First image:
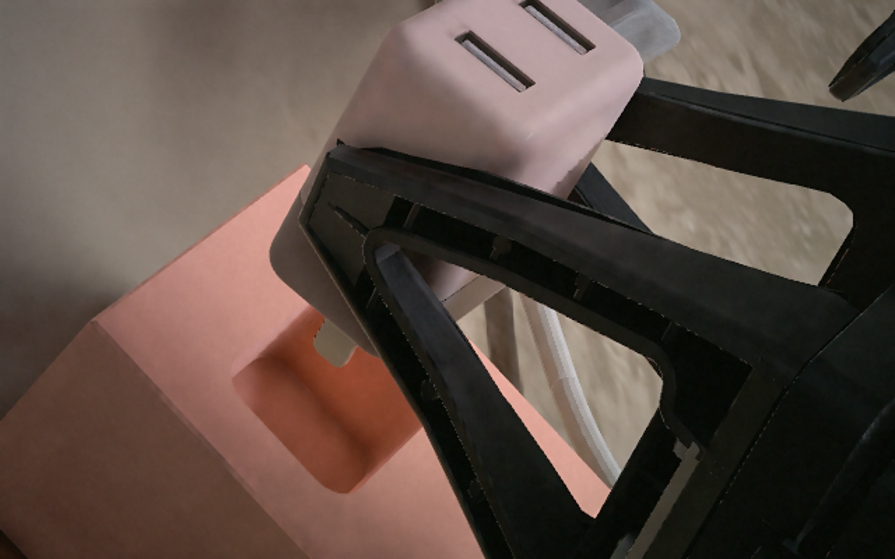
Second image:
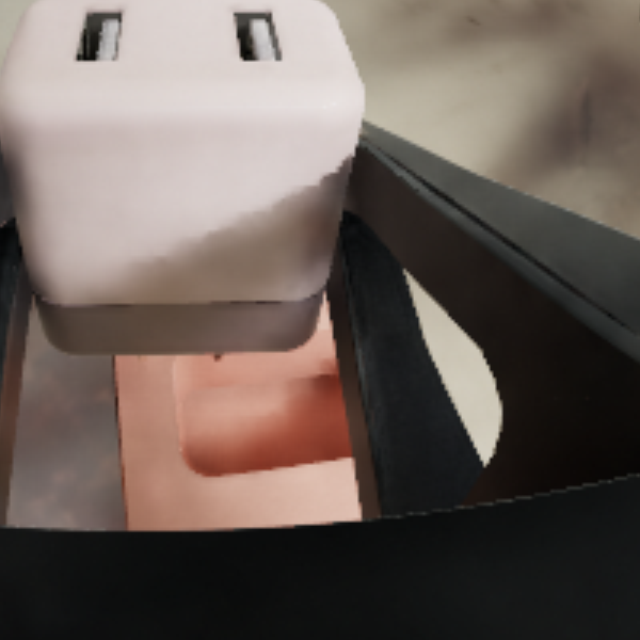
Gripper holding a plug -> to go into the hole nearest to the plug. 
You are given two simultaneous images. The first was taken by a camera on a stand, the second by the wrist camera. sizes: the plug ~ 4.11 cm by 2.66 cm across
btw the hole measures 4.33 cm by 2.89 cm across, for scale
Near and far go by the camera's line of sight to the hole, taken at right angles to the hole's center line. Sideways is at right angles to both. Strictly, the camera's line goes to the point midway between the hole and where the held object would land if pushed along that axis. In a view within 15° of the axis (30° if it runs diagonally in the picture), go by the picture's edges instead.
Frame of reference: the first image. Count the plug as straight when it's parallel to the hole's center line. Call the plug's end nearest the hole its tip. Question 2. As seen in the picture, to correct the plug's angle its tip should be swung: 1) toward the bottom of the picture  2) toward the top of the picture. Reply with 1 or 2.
2

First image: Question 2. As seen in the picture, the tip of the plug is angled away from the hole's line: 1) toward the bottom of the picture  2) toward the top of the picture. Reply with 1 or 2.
1

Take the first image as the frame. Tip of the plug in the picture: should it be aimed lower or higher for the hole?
higher

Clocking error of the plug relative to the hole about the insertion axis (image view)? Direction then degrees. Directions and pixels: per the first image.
CW 4 deg

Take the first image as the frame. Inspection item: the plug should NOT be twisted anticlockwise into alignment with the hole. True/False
False

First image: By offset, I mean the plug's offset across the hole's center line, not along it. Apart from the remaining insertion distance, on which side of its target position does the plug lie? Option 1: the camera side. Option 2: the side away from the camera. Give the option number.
1

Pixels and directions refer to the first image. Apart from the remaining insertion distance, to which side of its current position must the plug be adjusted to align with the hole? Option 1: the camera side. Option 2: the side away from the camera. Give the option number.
2

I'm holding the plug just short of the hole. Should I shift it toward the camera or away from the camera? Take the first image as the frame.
I should shift it away from the camera.
